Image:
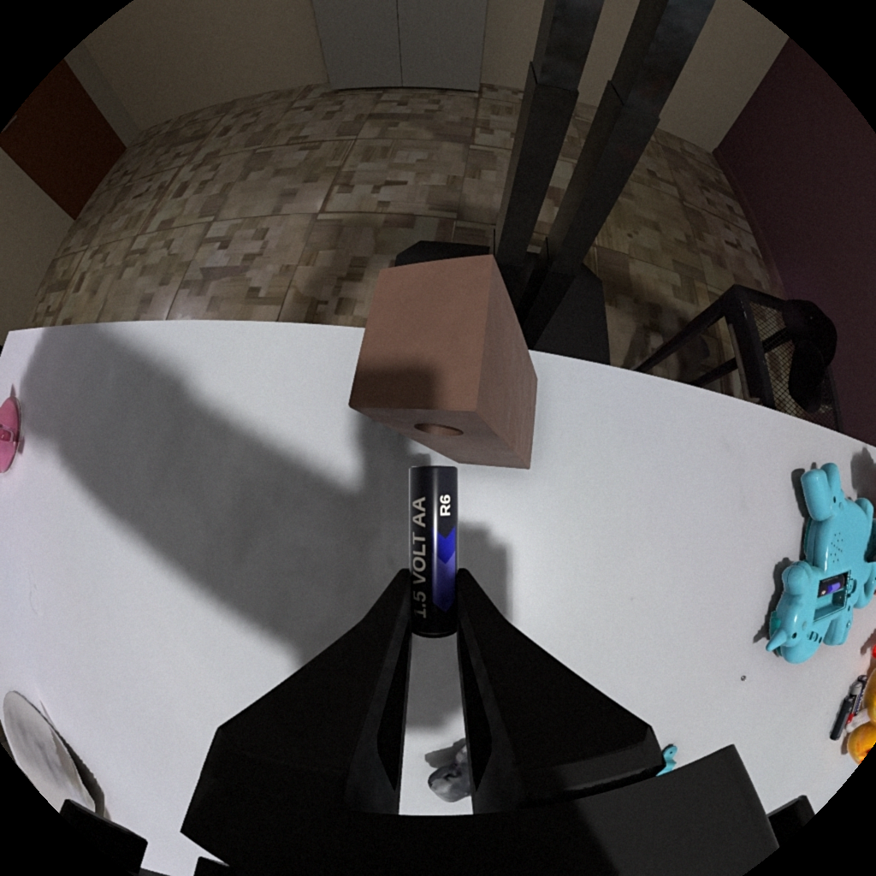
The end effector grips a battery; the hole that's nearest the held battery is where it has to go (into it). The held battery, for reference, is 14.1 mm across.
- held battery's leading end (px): (433, 466)
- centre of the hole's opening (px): (438, 429)
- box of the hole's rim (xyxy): [413, 423, 463, 435]
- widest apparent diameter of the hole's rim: 51 px
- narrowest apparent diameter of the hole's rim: 10 px
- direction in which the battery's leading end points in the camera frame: [0.00, -0.99, 0.14]
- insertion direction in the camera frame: [0.14, -0.97, 0.18]
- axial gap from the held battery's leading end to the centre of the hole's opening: 10.8 mm
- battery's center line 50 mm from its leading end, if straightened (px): (409, 633)
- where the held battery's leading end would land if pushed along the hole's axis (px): (438, 430)
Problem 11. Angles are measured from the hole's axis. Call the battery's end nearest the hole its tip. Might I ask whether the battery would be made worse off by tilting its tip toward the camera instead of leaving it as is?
Yes
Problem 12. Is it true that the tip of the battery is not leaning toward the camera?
No
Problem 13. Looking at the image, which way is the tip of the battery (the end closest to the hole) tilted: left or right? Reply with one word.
left
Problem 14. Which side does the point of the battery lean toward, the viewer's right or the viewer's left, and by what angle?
The viewer's left, 8°
